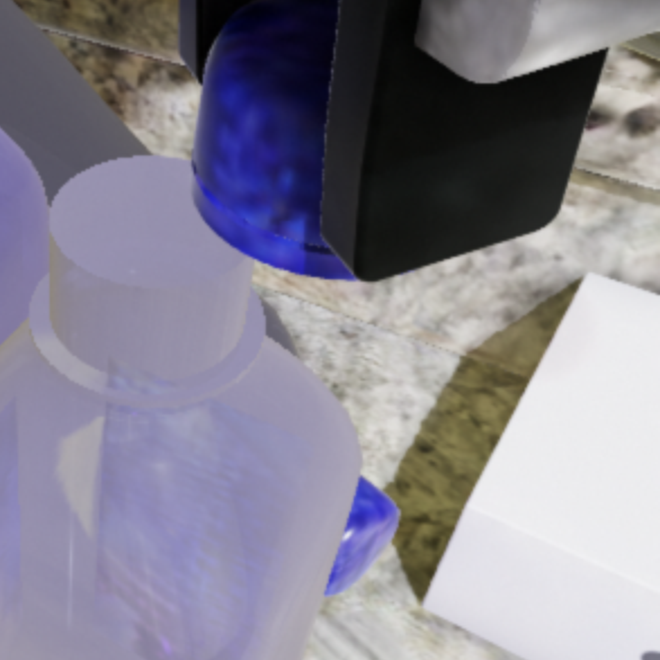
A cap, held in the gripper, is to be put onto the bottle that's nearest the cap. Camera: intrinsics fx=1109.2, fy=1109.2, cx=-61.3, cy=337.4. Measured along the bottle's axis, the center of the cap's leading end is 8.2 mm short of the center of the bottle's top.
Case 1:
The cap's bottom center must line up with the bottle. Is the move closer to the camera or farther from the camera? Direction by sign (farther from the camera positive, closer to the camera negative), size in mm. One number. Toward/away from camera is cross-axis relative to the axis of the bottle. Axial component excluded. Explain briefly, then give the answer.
Bottom at (326, 190), bottle at (153, 216)
Gap along the axis ≈ 8.2 mm
Pushed straight on, it lands at (314, 245)
Its miss has a component of 9.2 px closer to the camera
Scale that way ≈ 5.18 px/mm
Offset = 9.2 / 5.18 = 1.8 mm
Final answer: +1.8

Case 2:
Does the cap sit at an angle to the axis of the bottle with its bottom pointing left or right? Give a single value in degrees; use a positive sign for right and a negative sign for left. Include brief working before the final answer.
Bottom at (326, 190)
10 mm back along its center line: (343, 116)
If it were straight, that would be at (342, 115)
The difference has a component of 1.1 px right
At about 9.76 px/mm, that's 1.1 / 9.76 = 0.1 mm
Its top leans asin(0.1 / 10) = 1° that way, so its bottom points left
Final answer: -1

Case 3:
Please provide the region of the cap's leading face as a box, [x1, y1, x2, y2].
[189, 112, 470, 281]

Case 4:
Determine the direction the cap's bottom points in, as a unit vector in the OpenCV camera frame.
[0.06, 0.70, 0.71]

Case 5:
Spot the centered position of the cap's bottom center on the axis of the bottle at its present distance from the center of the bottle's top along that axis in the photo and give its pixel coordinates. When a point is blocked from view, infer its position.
(157, 162)
